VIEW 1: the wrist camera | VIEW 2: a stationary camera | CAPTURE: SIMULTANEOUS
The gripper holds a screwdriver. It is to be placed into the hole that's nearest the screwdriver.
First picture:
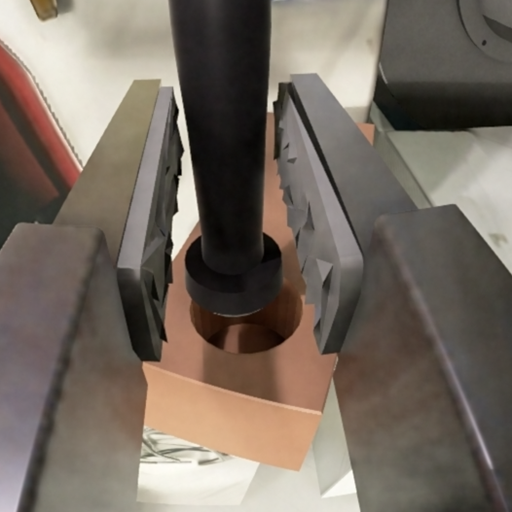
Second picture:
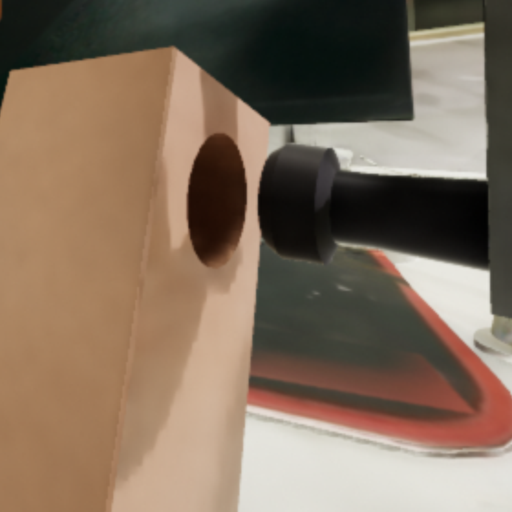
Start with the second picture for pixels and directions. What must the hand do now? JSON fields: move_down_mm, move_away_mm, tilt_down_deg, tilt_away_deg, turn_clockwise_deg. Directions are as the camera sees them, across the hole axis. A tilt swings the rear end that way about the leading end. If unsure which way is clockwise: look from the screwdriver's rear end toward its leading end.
{"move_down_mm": 1.2, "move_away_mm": -2.1, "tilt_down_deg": -1, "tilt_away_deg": -1, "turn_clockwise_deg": 0}
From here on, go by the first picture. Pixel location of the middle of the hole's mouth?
(246, 307)
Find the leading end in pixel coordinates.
(234, 285)
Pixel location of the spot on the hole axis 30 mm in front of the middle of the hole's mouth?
(246, 202)
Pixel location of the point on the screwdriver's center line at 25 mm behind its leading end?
(229, 186)
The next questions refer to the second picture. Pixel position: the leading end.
(274, 198)
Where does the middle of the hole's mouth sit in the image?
(220, 199)
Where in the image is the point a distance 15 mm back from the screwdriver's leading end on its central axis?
(381, 211)
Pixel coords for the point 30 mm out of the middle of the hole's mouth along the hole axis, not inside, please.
(437, 224)
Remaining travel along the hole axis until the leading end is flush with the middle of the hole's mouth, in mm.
9 mm
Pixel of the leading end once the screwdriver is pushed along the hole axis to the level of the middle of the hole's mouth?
(225, 193)
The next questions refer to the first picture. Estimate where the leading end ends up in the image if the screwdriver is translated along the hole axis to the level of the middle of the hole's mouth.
(235, 310)
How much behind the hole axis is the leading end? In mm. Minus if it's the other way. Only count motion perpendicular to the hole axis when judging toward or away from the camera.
-1
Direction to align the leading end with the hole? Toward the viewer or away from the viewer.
Away
